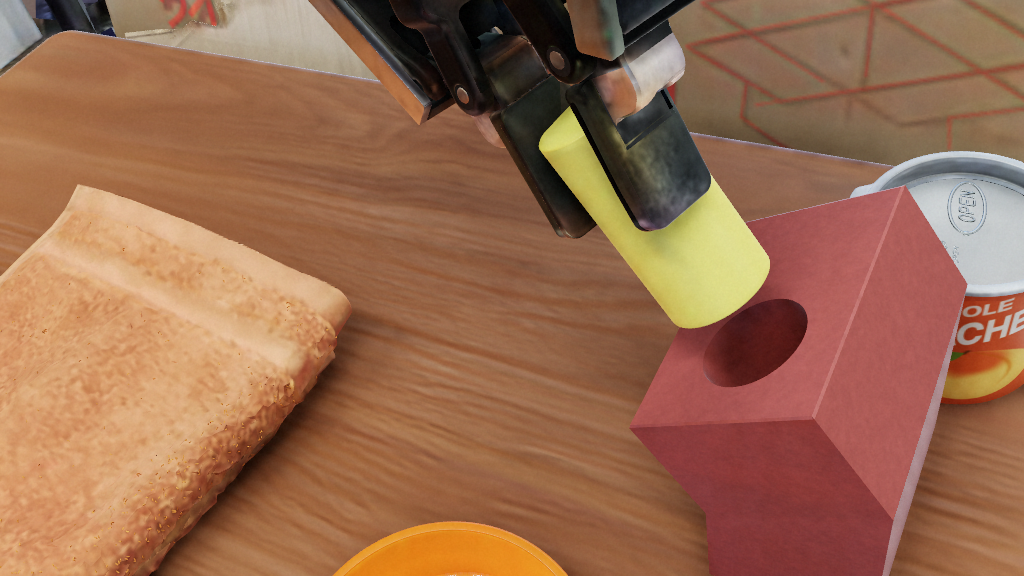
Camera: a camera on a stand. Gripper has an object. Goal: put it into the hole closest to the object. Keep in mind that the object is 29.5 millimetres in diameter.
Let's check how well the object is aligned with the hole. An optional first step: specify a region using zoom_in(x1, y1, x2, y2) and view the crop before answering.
zoom_in(590, 150, 870, 430)
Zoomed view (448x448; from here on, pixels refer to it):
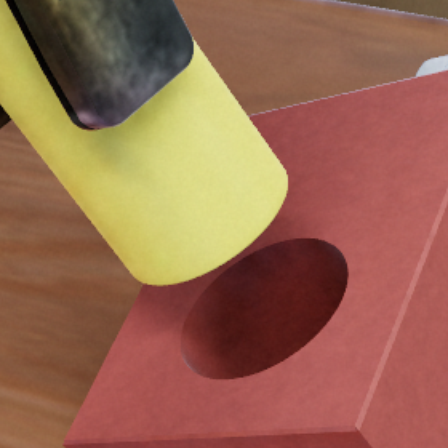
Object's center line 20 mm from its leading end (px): x=140, y=130
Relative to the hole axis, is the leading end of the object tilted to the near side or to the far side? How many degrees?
Near side, 3.0°
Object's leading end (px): x=207, y=221
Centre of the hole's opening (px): x=261, y=307
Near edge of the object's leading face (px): x=235, y=257
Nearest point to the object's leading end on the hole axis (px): x=205, y=234
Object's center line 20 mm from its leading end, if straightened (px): x=139, y=134
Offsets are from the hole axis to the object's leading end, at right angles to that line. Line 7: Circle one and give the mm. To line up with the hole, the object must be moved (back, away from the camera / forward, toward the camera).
Forward, toward the camera, 2.7 mm
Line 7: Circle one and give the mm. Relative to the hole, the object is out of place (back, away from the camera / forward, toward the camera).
Back, away from the camera, 2.7 mm
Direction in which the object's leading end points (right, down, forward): [0.60, 0.72, 0.35]
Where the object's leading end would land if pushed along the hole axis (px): x=263, y=294
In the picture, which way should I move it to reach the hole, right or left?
left
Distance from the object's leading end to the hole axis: 3.1 mm
